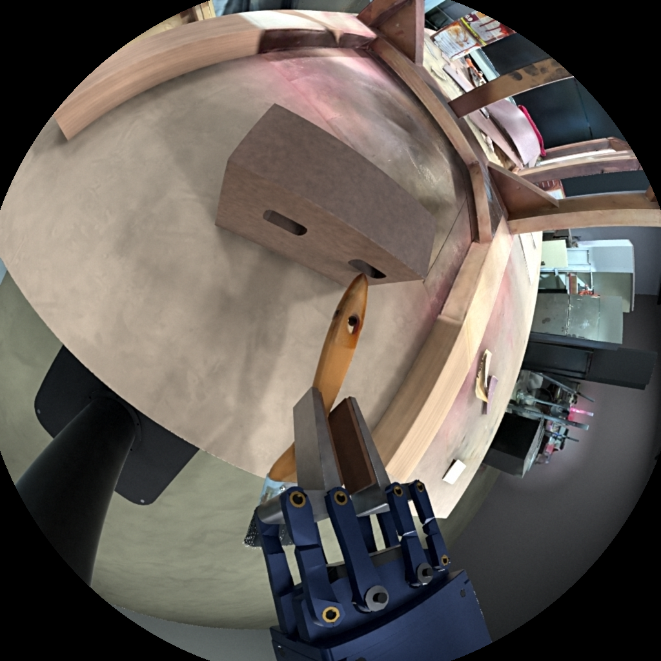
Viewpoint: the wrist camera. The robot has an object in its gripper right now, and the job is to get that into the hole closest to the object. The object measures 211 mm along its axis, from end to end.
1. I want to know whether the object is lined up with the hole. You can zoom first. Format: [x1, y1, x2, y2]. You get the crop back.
[290, 240, 450, 400]
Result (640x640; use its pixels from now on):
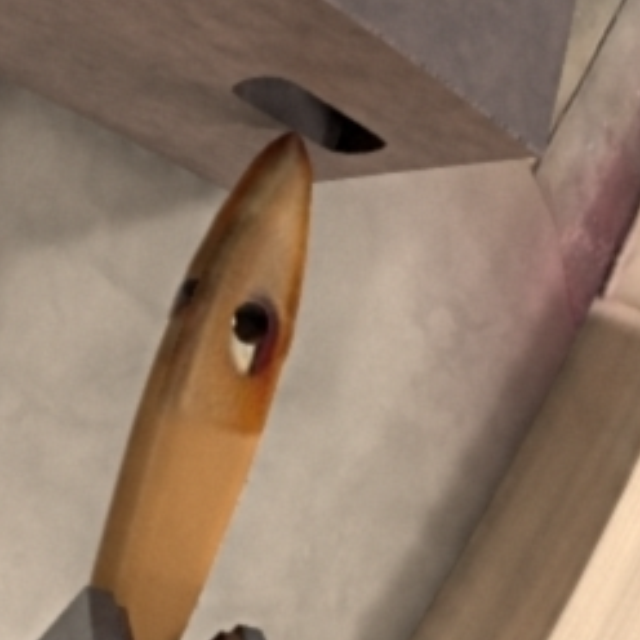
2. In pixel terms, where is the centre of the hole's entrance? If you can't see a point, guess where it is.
[309, 117]
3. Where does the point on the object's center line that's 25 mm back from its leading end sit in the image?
[247, 279]
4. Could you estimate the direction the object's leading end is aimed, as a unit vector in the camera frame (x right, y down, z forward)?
[0.32, -0.94, 0.10]
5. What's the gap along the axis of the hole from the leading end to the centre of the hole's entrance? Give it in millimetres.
1 mm
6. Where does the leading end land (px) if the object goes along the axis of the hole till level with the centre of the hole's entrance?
[295, 129]
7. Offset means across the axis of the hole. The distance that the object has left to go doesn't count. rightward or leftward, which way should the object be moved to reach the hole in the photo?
rightward
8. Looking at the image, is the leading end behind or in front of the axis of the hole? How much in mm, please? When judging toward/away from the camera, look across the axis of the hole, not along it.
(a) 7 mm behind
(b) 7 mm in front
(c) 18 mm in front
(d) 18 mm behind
a
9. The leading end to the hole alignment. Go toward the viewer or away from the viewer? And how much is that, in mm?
7 mm toward
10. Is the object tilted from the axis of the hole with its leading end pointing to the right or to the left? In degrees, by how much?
0°
